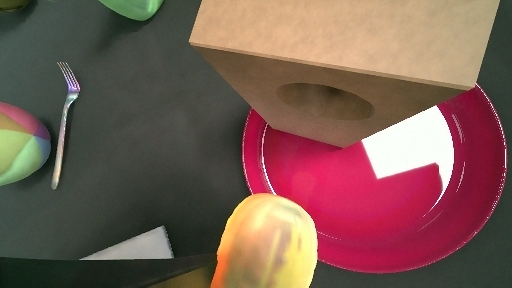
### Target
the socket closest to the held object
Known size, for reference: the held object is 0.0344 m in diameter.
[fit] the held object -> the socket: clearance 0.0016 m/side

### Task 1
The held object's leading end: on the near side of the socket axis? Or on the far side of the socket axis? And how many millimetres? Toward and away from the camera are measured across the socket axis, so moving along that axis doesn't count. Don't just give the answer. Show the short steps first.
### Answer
Leading end at (282, 197), socket at (321, 104)
Gap along the axis ≈ 38.5 mm
Pushed straight in, it lands at (313, 98)
Its miss has a component of 3.8 px to the near side
Scale that way ≈ 0.84 px/mm
Offset = 3.8 / 0.84 = 4.5 mm
Answer: 4.5 mm to the near side
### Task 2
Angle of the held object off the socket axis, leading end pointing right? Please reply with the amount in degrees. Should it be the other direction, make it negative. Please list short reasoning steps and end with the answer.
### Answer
Leading end at (282, 197)
30 mm back along its center line: (258, 276)
If it were straight, that would be at (258, 276)
The difference has a component of 0.0 px left
At about 2.83 px/mm, that's 0.0 / 2.83 = 0.0 mm
Its tail end leans asin(0.0 / 30) = 0° that way
Answer: 0
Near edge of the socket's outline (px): (328, 86)
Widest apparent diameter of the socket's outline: 102 px
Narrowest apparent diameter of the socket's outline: 32 px
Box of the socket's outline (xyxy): [275, 82, 375, 120]
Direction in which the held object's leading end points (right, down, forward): [0.30, -0.95, 0.02]
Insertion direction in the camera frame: [0.30, -0.95, 0.02]
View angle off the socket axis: 73°
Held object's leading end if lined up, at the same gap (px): (291, 198)
